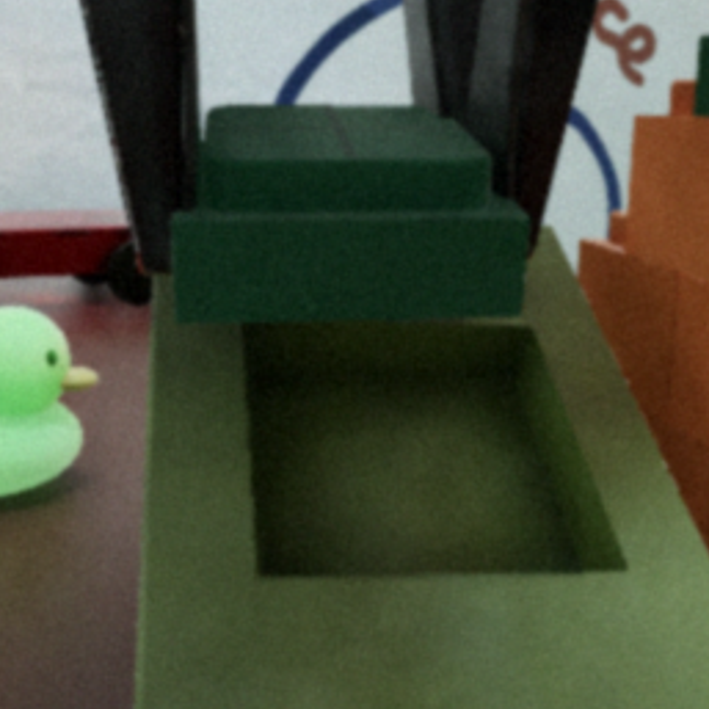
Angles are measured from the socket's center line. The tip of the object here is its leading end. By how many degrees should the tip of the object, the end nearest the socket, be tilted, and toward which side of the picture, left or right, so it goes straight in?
10° to the left
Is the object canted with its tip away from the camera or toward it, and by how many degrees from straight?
Tip toward the camera, 16°
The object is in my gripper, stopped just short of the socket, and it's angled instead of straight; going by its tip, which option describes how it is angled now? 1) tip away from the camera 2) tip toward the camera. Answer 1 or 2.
2
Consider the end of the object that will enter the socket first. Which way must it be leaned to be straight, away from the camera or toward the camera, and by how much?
Away from the camera, 16°
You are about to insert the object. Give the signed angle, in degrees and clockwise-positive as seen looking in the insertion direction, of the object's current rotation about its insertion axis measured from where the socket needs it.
+2°
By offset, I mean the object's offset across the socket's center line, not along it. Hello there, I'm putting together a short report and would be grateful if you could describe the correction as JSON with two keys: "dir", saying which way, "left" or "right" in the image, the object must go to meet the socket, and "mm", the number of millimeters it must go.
{"dir": "right", "mm": 12.0}
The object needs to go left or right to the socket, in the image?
Right
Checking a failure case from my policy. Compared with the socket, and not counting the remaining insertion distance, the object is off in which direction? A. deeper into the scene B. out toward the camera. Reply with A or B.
A
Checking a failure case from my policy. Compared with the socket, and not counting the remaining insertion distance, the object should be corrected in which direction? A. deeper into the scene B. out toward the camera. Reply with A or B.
B
